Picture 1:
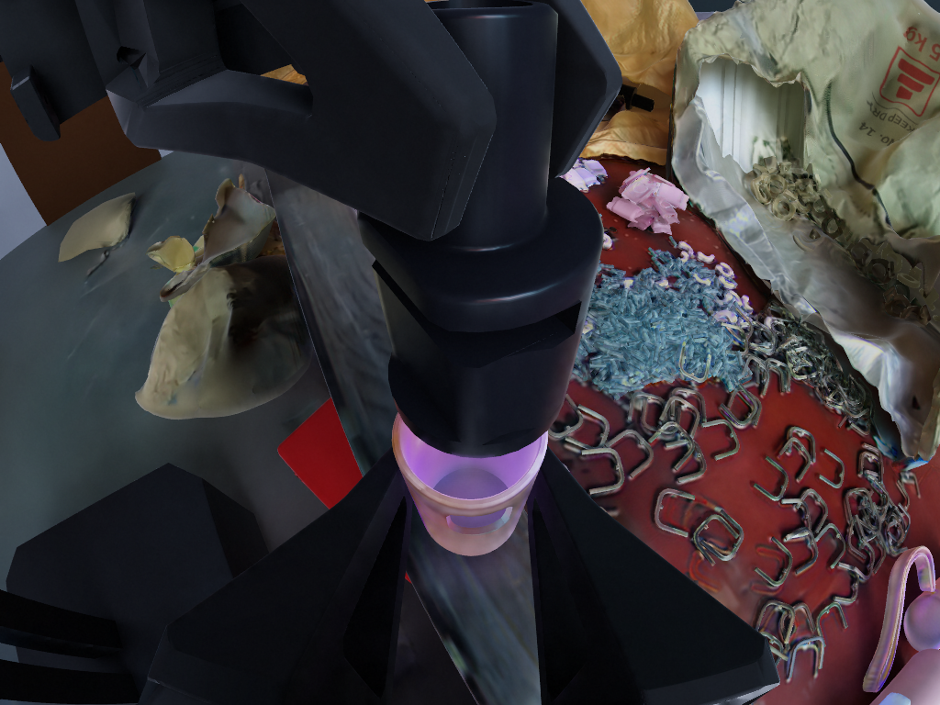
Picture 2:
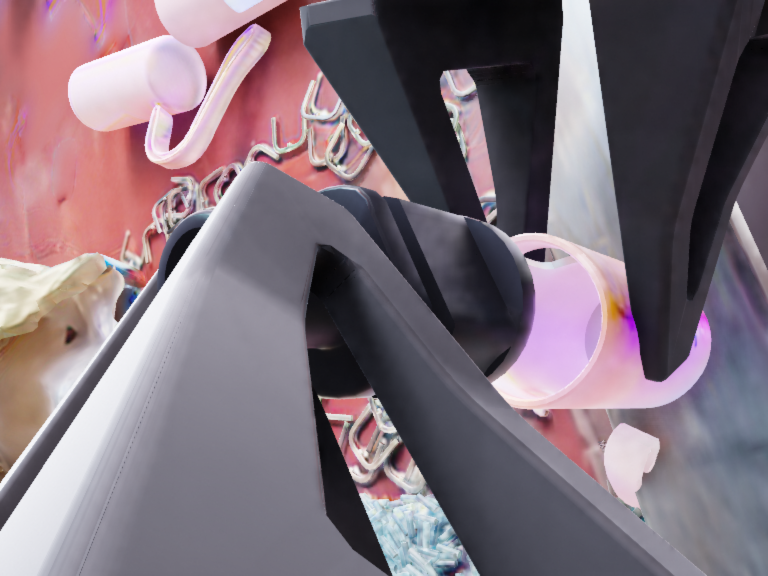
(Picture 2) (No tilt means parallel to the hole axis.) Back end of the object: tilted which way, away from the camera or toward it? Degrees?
Toward the camera, 2°

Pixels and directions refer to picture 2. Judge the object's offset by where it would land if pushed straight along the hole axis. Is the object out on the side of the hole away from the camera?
Yes

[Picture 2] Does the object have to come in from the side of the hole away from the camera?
Yes

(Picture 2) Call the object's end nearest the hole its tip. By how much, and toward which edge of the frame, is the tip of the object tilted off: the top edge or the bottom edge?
2° toward the top edge

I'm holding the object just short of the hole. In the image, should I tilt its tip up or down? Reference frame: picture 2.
Down

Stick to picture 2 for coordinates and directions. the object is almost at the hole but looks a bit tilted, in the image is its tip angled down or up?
its tip is angled up.
